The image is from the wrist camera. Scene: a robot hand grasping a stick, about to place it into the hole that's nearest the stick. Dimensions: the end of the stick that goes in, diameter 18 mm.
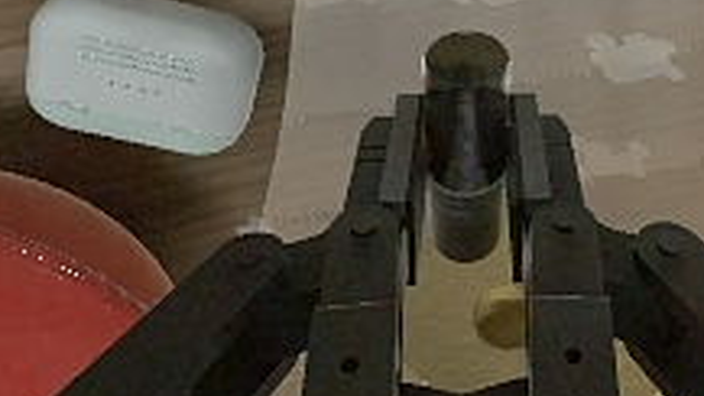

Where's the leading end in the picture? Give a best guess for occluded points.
[466, 233]
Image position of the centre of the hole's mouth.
[508, 316]
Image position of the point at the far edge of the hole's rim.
[509, 286]
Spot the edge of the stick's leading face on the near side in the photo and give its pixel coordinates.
[463, 265]
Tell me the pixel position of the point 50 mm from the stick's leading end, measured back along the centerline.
[466, 96]
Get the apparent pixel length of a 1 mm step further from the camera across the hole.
3.1
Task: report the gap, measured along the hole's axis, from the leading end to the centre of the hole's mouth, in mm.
31.8 mm
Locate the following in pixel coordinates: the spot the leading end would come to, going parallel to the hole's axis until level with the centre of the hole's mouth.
[463, 316]
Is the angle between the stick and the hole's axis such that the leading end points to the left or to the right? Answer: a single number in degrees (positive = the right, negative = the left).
1
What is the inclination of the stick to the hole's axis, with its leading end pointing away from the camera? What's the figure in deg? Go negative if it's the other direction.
9
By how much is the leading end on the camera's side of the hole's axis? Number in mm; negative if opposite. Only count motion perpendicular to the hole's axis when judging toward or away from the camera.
0.5
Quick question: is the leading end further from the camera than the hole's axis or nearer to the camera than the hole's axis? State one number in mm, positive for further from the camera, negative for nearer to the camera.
-0.5
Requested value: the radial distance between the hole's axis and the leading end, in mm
12.6 mm
